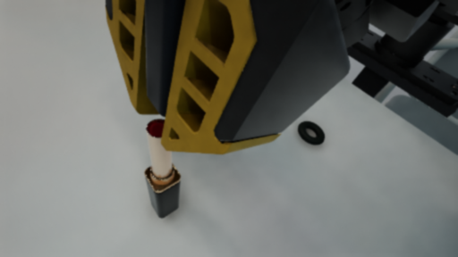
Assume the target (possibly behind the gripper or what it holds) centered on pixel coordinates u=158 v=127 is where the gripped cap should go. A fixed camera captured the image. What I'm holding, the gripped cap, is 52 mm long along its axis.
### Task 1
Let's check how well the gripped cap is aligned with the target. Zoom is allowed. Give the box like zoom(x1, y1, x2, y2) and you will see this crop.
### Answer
zoom(70, 0, 240, 170)
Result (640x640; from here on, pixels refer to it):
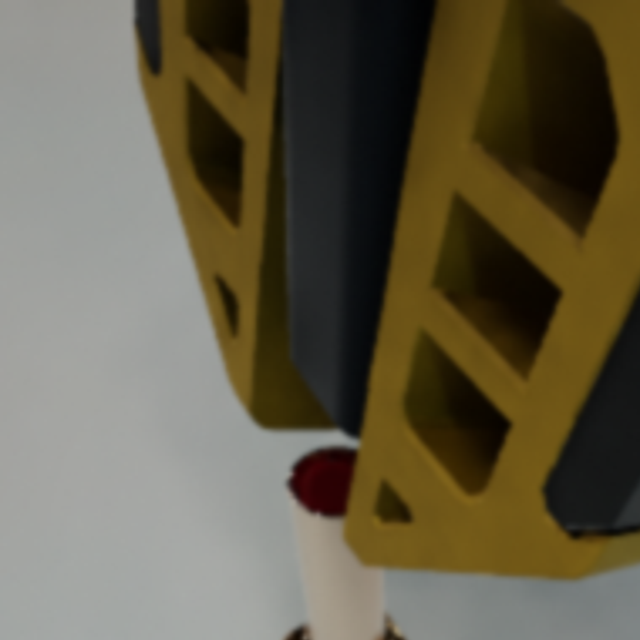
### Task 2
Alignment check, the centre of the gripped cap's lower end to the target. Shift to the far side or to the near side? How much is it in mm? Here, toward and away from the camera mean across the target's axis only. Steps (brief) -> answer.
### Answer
Bottom at [386, 373], target at [335, 480]
Gap along the axis ≈ 8.6 mm
Pushed straight on, it lands at [386, 430]
Its miss has a component of 48.2 px to the far side
Scale that way ≈ 7.48 px/mm
Offset = 48.2 / 7.48 = 6.4 mm
Answer: Near side, 6.4 mm
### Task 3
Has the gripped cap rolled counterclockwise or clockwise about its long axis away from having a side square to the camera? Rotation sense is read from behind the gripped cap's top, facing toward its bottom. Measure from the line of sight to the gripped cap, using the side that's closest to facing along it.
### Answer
Counterclockwise
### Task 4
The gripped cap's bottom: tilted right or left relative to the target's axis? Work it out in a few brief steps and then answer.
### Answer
Bottom at [386, 373]
30 mm back along its center line: [416, 68]
If it were straight, that would be at [384, 67]
The difference has a component of 32.0 px right
At about 14.71 px/mm, that's 32.0 / 14.71 = 2.2 mm
Its top leans asin(2.2 / 30) = 4° that way, so its bottom points left
Answer: Left
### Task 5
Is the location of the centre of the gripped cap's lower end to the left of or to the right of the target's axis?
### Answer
Right
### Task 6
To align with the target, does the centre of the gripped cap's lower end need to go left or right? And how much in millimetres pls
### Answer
Left, 5.2 mm
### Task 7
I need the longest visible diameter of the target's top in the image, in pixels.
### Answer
97 px
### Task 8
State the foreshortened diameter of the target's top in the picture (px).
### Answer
72 px
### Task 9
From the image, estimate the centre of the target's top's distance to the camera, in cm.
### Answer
8.5 cm
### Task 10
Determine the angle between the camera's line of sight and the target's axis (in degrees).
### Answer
38°
